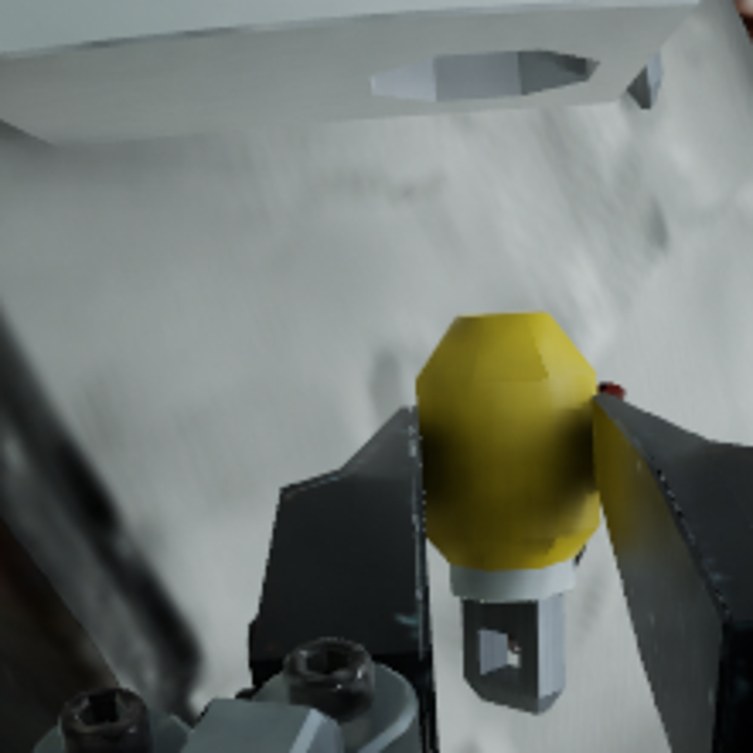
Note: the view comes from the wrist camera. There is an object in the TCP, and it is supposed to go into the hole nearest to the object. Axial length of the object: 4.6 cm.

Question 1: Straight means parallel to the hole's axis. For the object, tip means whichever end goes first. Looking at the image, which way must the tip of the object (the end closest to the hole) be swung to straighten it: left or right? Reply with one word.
left
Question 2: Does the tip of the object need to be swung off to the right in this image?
No.
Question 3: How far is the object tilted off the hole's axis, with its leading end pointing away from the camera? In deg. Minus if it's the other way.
-1
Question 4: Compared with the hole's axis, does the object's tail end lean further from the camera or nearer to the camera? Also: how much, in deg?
further, 1°
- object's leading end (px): [501, 312]
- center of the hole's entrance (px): [483, 77]
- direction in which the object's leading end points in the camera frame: [-0.04, -1.00, -0.01]
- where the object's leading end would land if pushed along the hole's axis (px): [483, 81]
